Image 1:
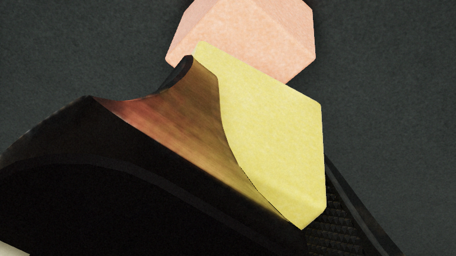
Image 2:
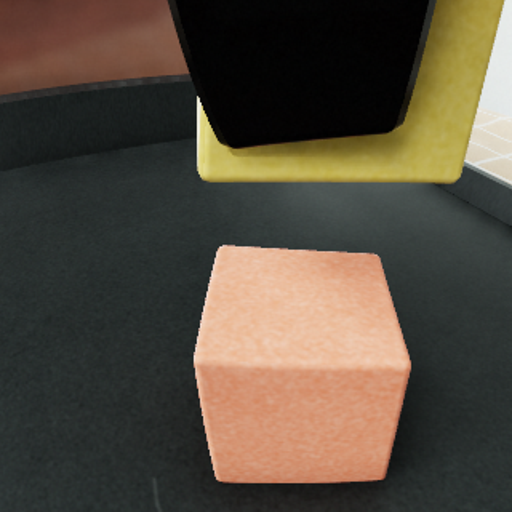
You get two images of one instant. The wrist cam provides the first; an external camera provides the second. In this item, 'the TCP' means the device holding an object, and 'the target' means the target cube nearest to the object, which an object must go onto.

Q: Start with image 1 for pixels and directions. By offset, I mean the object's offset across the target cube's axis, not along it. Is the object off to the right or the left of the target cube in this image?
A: The right
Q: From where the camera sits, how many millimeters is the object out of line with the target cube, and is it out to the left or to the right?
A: 0.6 mm, to the right
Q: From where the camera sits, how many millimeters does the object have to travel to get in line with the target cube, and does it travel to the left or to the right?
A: 0.6 mm, to the left
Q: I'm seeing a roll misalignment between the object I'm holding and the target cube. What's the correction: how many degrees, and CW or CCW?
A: 12° CW
